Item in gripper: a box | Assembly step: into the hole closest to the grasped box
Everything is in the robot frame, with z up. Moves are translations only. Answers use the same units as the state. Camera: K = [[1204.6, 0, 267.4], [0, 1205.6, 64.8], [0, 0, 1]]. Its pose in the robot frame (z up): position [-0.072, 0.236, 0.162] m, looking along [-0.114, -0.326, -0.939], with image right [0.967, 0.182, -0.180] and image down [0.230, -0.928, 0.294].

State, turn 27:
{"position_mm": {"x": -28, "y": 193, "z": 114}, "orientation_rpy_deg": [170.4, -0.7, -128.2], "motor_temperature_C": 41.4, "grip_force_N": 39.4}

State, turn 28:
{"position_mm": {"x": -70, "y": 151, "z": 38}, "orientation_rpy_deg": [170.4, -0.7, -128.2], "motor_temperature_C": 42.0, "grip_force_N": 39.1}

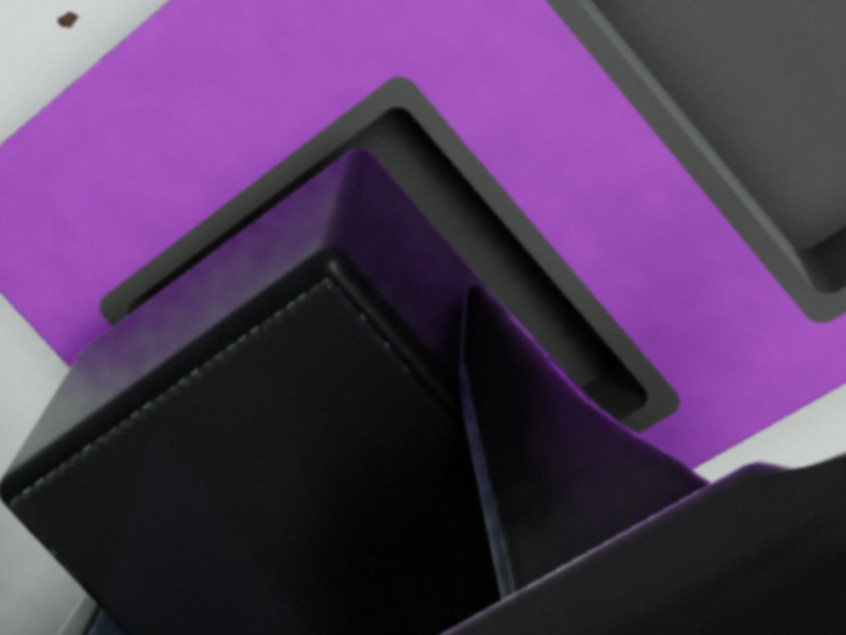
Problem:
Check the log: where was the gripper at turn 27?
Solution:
{"x": -28, "y": 193, "z": 114}

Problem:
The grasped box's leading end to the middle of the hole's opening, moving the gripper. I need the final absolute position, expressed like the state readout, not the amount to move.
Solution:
{"x": -67, "y": 150, "z": 24}
